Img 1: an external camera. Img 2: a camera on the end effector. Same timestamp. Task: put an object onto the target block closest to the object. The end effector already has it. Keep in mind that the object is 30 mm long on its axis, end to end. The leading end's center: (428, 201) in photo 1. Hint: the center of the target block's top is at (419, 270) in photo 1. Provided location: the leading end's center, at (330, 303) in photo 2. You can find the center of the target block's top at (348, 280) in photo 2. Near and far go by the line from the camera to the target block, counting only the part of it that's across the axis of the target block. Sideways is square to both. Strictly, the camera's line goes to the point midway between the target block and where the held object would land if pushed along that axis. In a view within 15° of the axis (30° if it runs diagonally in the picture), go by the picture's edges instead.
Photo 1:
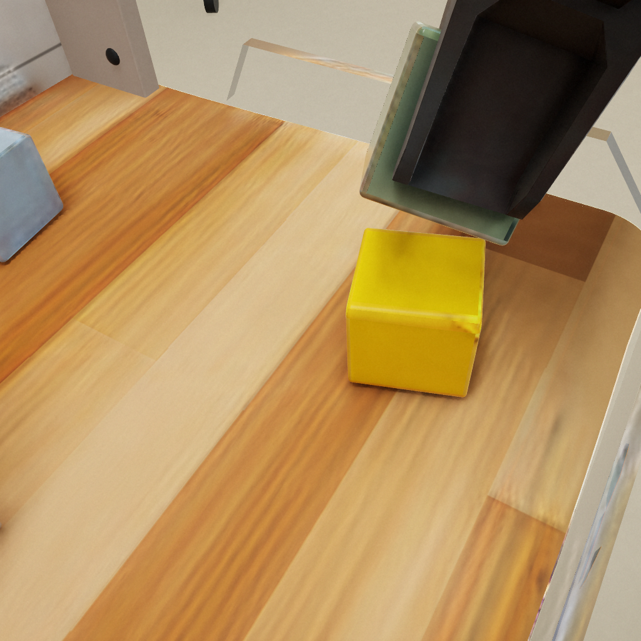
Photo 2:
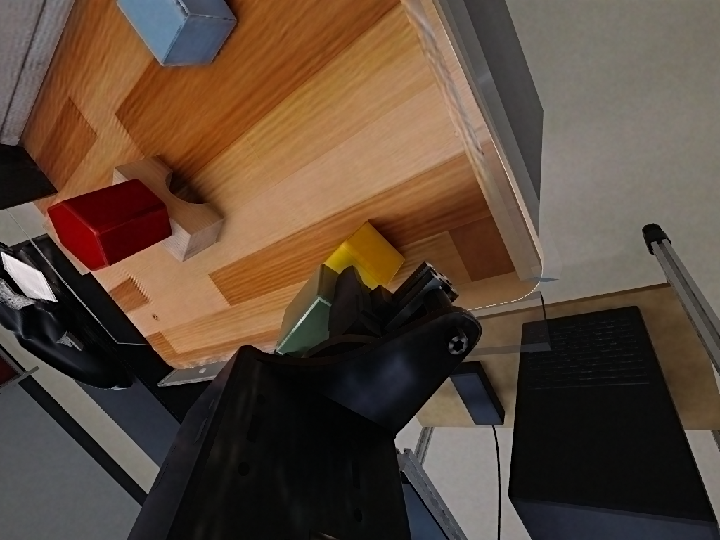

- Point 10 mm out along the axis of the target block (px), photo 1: (422, 237)
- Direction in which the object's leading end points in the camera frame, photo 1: [-0.31, 0.83, 0.46]
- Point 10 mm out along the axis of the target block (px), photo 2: (339, 290)
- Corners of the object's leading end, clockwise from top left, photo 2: (322, 260), (375, 296), (337, 340), (284, 309)
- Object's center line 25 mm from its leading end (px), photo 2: (329, 335)
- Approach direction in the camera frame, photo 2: [0.42, -0.49, 0.77]
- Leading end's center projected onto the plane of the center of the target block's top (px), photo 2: (349, 280)
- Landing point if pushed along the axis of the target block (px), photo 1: (421, 269)

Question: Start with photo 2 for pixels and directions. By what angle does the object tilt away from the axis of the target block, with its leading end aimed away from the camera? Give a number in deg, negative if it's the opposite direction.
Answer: 23

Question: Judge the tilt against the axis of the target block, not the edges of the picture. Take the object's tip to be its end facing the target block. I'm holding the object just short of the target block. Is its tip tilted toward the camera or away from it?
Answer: Away from the camera.

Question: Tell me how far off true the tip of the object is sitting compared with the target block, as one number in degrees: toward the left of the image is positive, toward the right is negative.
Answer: 18°

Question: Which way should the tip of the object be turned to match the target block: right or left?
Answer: Right

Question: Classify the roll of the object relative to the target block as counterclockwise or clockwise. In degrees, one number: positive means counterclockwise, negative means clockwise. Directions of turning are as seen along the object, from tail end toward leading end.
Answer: 3

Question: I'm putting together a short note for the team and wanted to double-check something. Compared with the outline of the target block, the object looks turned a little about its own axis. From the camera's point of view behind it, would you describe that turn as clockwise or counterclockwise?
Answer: Counterclockwise

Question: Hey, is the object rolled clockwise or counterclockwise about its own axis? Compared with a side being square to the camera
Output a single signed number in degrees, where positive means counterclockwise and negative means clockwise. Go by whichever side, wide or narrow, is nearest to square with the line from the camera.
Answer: -34
